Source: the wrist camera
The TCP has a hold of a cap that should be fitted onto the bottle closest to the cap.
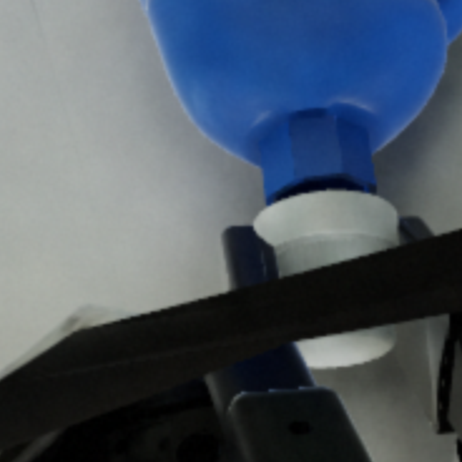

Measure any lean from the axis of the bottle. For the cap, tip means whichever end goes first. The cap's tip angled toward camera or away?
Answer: toward
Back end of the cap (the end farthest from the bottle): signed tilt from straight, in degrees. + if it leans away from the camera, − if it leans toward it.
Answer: 3°
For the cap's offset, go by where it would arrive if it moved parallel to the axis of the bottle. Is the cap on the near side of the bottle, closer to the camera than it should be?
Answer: No
